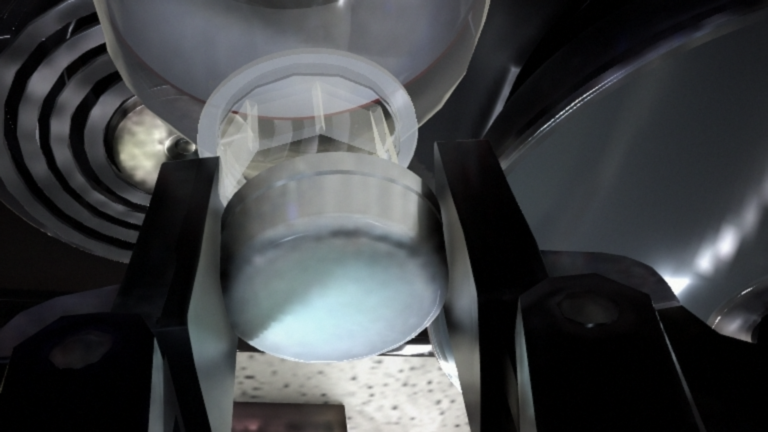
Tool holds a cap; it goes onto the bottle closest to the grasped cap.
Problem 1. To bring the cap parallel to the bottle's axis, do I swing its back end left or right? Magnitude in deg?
Right, 1.5 degrees
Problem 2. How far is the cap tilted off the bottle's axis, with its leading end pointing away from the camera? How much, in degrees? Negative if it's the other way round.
-0.4
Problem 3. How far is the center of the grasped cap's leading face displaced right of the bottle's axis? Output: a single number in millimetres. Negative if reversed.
+1.9
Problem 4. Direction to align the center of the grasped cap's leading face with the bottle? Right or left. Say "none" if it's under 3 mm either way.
none
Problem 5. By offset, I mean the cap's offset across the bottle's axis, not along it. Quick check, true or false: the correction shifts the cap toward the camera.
True
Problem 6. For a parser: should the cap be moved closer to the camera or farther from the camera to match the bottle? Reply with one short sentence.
It should be moved closer to the camera.
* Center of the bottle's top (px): [311, 195]
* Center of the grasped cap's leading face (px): [331, 230]
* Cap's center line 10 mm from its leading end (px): [336, 293]
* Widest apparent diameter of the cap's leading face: 223 px
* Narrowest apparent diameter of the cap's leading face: 146 px
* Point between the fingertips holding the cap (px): [332, 216]
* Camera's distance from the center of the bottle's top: 10.9 cm
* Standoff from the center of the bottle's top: 1.5 mm
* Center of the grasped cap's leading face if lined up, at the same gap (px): [312, 204]
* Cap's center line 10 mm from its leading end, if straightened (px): [338, 292]
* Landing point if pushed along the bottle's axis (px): [330, 222]
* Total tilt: 1.5 degrees
